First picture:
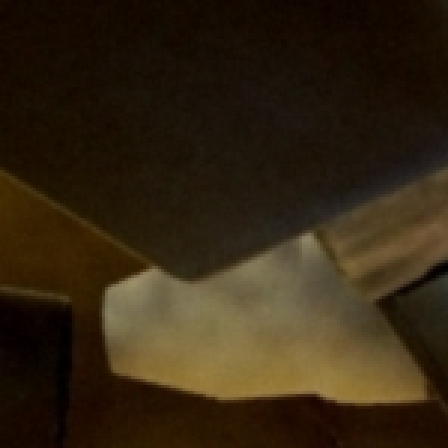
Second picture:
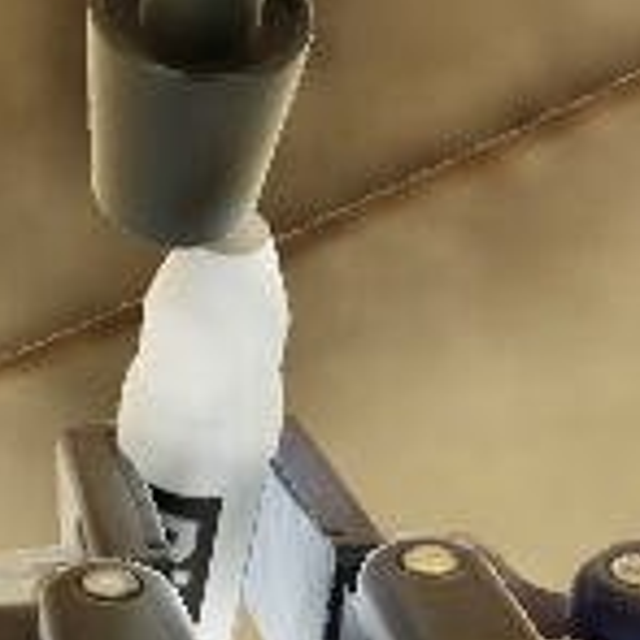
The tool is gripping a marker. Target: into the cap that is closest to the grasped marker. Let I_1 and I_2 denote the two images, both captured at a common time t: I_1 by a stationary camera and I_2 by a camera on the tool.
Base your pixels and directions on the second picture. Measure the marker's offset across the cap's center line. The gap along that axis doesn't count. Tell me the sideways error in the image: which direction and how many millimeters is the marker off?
Right, 5.7 mm
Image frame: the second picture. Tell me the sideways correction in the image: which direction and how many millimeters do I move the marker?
Left, 5.7 mm
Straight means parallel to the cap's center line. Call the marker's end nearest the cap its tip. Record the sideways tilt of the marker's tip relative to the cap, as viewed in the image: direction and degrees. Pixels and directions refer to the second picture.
Left, 2.4°
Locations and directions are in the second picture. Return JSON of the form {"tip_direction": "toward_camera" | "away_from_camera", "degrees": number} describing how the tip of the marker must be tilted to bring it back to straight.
{"tip_direction": "toward_camera", "degrees": 10.2}
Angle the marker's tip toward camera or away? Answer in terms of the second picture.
toward
